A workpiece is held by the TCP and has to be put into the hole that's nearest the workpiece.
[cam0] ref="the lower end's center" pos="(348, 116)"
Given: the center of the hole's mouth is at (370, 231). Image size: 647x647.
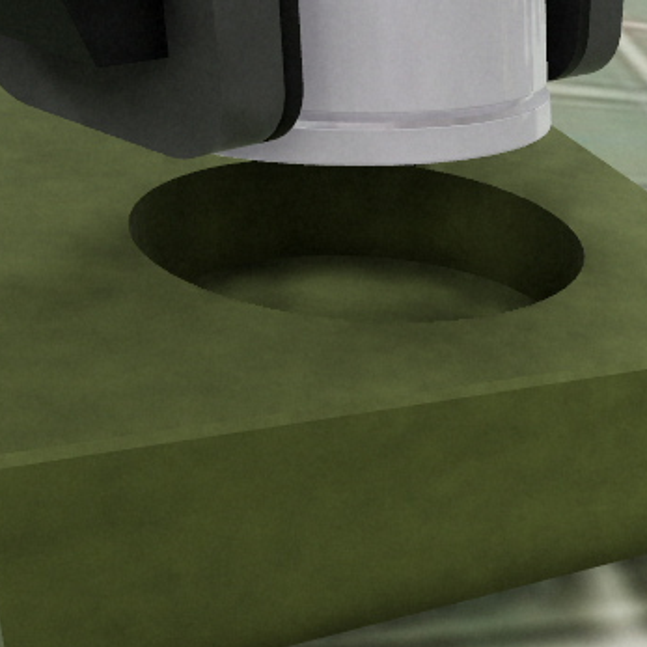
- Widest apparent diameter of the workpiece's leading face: 427 px
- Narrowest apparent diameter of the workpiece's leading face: 90 px
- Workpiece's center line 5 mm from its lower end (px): (341, 51)

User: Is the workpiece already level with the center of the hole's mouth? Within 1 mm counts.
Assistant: No
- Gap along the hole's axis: 10 mm
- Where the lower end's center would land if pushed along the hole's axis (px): (350, 232)
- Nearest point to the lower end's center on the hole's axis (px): (369, 116)

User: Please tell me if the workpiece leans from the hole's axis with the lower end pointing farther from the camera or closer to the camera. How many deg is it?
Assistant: Closer, 5.1°

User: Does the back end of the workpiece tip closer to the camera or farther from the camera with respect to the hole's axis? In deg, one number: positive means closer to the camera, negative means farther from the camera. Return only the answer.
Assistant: -5.1

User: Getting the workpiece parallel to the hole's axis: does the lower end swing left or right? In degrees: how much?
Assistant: Left, 4.9°

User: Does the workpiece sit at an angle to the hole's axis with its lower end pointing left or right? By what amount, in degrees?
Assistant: Right, 4.9°
